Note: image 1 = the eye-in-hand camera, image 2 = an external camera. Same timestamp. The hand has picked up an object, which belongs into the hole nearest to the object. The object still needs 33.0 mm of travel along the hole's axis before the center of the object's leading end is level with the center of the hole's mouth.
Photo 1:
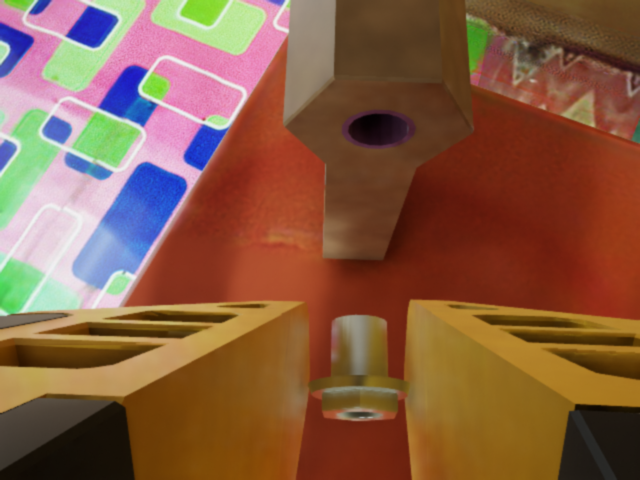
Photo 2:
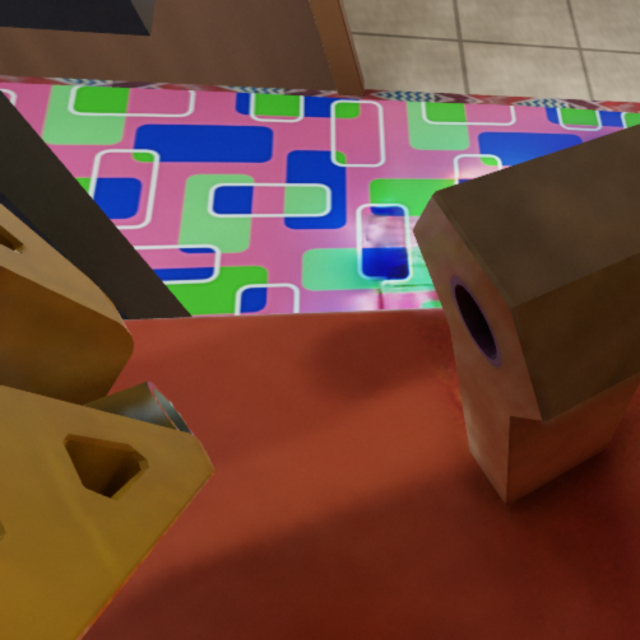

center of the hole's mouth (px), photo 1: (378, 130)
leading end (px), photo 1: (359, 322)
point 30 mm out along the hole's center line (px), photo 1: (378, 305)
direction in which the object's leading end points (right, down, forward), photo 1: [0.02, -0.92, 0.40]
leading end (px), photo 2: (174, 416)
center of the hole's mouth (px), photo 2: (475, 323)
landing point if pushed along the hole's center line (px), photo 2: (462, 297)
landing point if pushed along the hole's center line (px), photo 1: (360, 124)
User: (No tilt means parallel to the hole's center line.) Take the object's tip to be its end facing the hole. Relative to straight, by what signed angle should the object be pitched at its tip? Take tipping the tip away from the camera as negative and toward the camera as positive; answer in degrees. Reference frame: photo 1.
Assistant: +2°
